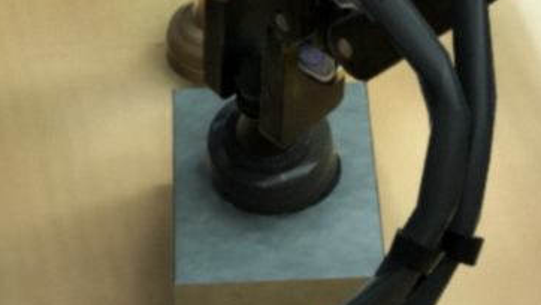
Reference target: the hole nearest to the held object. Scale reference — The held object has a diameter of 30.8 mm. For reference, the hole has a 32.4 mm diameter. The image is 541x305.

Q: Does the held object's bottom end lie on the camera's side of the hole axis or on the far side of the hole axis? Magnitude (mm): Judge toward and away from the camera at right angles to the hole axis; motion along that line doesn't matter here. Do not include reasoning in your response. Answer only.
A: 1.6 mm to the camera's side
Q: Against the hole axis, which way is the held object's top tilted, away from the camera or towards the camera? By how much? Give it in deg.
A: 13° towards
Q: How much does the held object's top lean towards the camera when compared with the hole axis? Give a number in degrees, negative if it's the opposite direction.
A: 13
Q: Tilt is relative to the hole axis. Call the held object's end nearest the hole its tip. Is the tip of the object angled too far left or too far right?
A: Too far right
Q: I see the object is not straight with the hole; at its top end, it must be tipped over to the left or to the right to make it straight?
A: It must be tipped to the right.
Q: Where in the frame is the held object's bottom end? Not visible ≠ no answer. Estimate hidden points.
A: [272, 160]
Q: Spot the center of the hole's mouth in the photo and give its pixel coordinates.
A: [273, 168]
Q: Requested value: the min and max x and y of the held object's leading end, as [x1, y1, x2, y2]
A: [207, 107, 337, 215]
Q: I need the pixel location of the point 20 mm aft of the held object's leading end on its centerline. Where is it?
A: [265, 112]
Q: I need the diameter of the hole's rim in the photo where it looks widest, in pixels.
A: 136
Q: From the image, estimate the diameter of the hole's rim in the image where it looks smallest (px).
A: 92
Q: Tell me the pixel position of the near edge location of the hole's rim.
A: [274, 215]
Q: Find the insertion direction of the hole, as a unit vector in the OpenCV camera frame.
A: [0.02, 0.77, 0.64]
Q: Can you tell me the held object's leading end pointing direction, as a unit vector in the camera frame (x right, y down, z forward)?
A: [0.08, 0.59, 0.80]
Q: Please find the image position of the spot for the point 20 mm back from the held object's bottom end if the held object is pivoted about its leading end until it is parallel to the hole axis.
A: [270, 97]
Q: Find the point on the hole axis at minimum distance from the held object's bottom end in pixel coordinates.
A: [273, 156]
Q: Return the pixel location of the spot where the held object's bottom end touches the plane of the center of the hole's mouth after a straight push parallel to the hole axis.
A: [272, 173]
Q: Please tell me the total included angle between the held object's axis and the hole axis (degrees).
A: 14
